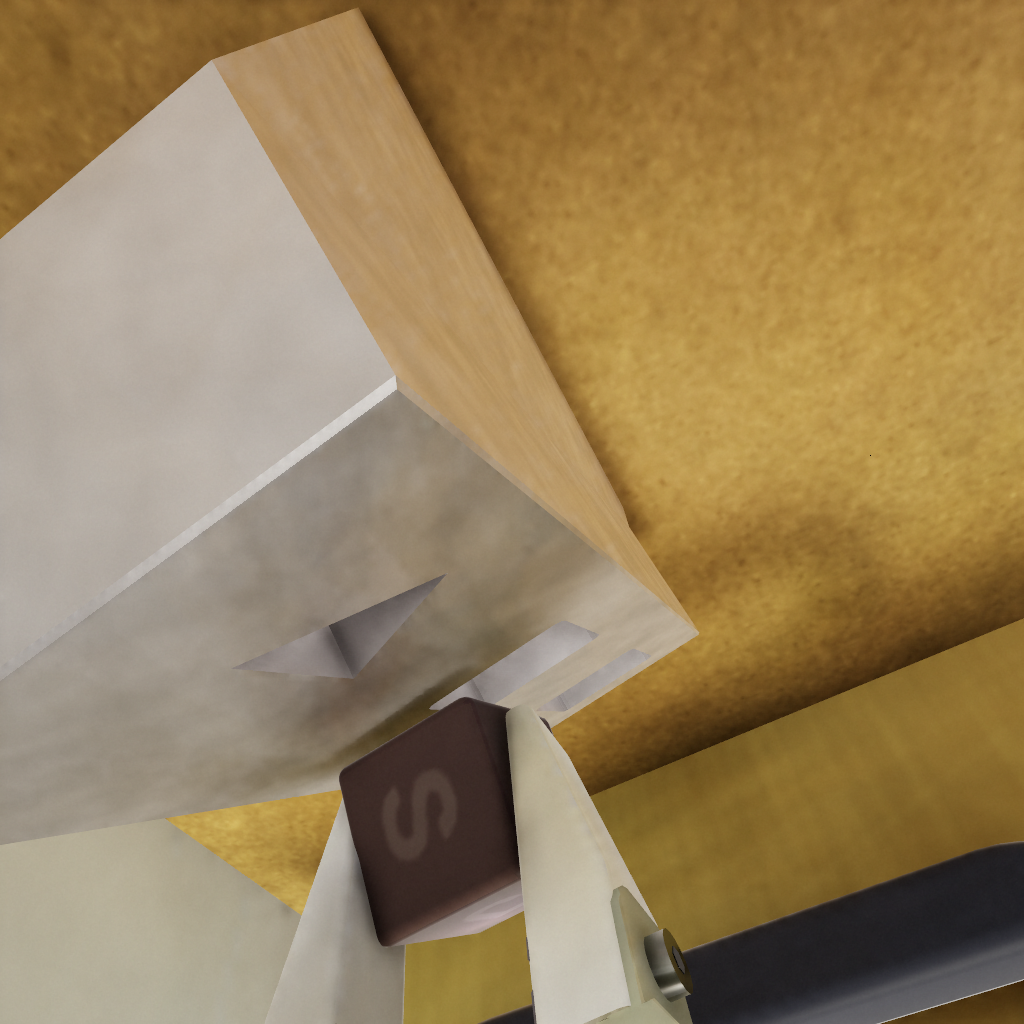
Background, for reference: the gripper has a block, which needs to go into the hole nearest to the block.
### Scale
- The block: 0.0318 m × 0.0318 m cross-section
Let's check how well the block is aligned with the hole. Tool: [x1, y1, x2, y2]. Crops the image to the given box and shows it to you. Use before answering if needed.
[10, 410, 620, 1020]
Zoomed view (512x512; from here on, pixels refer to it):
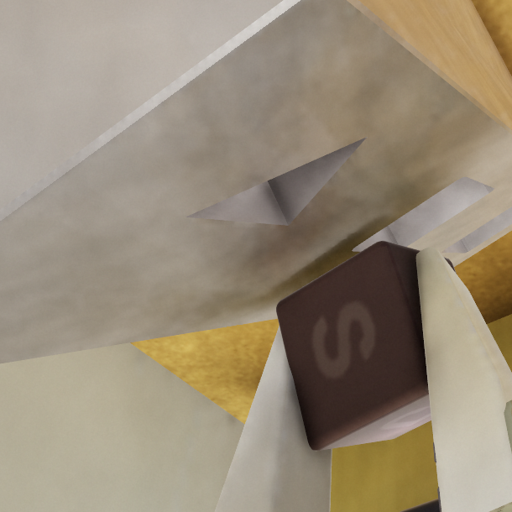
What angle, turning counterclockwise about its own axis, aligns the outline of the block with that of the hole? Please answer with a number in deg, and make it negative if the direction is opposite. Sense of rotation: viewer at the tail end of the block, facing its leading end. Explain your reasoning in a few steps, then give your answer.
Across its leading end, its midline runs from (315, 307) to (419, 246)
Matched to the hole, that would run from (310, 306) to (422, 247)
So it's rolled about 7° counterclockwise
So: -7
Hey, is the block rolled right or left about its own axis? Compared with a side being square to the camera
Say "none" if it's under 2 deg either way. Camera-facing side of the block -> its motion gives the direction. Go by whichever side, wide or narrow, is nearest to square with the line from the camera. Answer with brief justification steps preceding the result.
Across its leading end, its midline runs from (315, 307) to (419, 246)
Square to the camera, that would run from (300, 301) to (428, 255)
So it's rolled about 30° left
So: left
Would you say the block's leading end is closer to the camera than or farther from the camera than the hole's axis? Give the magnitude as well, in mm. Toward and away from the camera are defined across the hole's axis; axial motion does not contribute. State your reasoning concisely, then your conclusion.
Leading end at (365, 277), hole at (427, 217)
Gap along the axis ≈ 6.9 mm
Pushed straight in, it lands at (352, 251)
Its miss has a component of 7.1 px closer to the camera
Scale that way ≈ 0.88 px/mm
Offset = 7.1 / 0.88 = 8.1 mm
So: closer, 8.1 mm
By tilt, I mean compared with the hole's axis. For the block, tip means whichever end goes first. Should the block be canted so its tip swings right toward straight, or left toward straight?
Left
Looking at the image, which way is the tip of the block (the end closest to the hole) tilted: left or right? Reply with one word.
right
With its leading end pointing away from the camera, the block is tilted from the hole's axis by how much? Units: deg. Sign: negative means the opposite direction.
10
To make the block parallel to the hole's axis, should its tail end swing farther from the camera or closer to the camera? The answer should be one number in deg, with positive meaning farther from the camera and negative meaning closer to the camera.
10
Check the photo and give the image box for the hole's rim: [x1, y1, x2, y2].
[348, 175, 495, 252]
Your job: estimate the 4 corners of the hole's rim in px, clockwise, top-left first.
(348, 251), (463, 175), (495, 188), (398, 252)
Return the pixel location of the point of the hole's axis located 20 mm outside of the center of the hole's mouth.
(467, 289)
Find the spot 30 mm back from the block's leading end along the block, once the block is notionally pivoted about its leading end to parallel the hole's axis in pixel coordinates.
(427, 401)
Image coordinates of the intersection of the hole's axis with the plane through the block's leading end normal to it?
(441, 241)
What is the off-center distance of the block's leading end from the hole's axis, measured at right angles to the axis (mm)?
21.6 mm
